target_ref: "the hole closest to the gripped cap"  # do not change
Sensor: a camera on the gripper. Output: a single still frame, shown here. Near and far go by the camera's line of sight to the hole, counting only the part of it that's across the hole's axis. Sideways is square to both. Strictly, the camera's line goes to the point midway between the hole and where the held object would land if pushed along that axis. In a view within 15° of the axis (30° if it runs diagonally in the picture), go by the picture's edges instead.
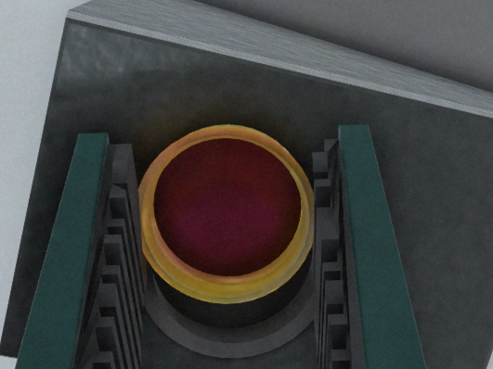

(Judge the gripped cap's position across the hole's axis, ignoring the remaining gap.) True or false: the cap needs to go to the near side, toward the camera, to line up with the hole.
False
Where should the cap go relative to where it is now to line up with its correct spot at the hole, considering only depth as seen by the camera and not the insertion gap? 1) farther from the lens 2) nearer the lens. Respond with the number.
1
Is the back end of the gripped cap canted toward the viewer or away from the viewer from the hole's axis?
Toward
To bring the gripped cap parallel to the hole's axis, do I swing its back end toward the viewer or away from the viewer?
Away
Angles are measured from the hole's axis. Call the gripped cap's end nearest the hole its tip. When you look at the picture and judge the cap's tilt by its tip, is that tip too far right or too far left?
The tip is too far right.
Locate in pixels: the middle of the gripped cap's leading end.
(228, 201)
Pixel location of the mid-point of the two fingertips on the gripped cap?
(227, 195)
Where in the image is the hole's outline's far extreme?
(267, 336)
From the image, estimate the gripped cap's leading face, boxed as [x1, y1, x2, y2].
[149, 123, 307, 276]
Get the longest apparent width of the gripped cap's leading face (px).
159
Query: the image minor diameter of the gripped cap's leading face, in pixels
153
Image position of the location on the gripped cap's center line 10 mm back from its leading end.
(225, 218)
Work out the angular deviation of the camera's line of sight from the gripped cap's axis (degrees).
14
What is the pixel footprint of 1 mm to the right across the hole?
6.0
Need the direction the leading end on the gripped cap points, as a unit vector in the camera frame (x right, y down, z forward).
[0.04, -0.25, 0.97]
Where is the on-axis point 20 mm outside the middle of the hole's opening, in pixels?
(256, 313)
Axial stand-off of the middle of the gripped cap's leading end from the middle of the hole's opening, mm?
4.0 mm
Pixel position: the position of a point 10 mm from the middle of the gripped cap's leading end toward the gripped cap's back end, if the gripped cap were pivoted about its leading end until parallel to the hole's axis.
(236, 220)
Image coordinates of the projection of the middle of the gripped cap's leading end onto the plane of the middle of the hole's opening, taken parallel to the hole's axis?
(224, 194)
